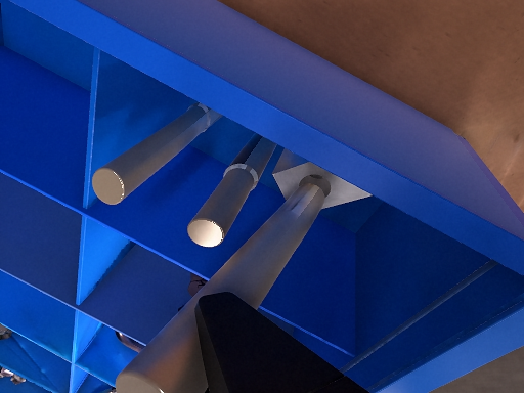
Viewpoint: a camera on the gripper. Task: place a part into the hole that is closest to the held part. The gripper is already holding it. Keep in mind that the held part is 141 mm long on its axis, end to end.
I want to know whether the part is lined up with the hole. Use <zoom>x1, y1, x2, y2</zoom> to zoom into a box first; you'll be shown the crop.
<zoom>210, 110, 390, 290</zoom>
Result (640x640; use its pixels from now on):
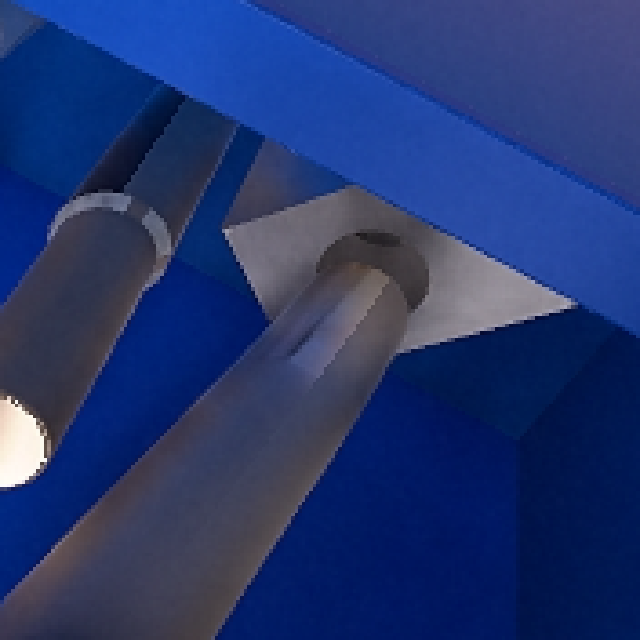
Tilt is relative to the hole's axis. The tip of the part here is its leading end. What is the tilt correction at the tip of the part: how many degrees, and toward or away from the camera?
9° toward the camera
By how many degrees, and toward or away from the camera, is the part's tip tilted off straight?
9 degrees, away from the camera.
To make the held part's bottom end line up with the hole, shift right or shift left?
right
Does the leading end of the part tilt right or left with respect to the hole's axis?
right
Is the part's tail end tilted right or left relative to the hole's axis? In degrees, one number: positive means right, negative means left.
-10
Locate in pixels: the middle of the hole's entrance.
[372, 277]
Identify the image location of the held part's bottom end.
[358, 308]
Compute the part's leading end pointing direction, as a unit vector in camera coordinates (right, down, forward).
[0.40, -0.33, 0.86]
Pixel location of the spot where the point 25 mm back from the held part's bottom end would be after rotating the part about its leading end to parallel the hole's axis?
[338, 392]
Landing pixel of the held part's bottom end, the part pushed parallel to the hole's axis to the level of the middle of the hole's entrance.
[365, 275]
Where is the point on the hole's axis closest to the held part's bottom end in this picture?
[365, 310]
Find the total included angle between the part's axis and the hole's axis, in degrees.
14 degrees
